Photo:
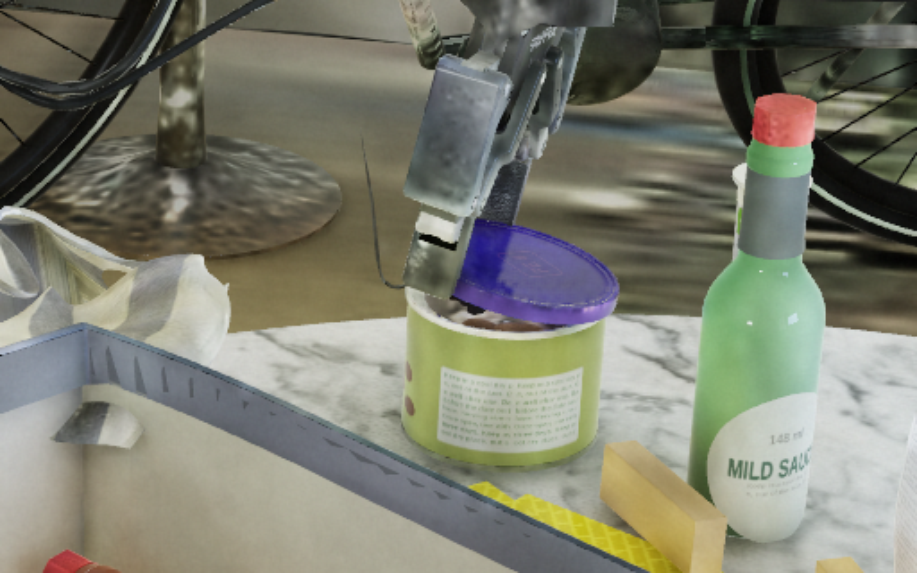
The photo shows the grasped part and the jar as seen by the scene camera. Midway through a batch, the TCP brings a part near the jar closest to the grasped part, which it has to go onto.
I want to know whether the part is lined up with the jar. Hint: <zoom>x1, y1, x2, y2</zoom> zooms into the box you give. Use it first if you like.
<zoom>250, 140, 650, 540</zoom>
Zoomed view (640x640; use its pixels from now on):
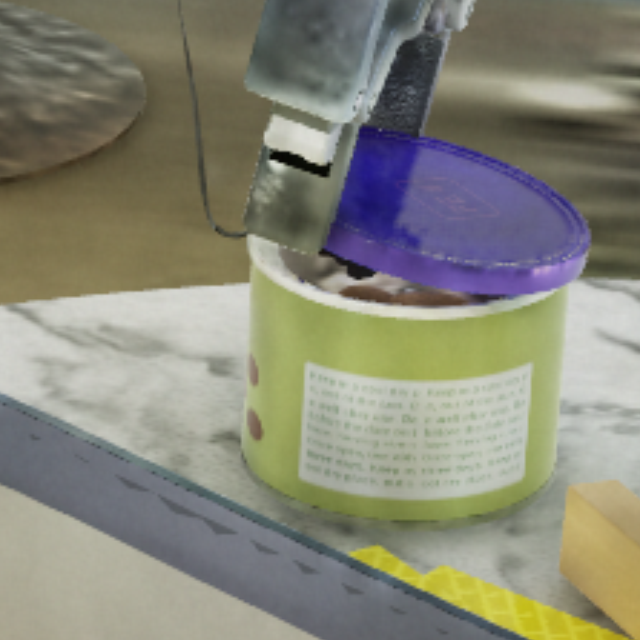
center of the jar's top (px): (412, 239)
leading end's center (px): (421, 220)
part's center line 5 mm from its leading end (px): (426, 203)
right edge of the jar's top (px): (578, 249)
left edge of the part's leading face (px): (258, 179)
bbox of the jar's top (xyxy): [249, 174, 577, 308]
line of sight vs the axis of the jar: 66°
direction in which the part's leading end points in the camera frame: [-0.25, 0.90, 0.36]
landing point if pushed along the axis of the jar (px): (419, 253)
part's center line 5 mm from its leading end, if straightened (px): (422, 202)

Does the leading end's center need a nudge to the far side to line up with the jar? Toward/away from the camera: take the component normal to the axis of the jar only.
yes

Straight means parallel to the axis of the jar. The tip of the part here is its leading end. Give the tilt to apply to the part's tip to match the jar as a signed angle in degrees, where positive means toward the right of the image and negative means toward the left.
+12°

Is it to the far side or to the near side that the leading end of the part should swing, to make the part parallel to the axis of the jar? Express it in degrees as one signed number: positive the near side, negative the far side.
-2
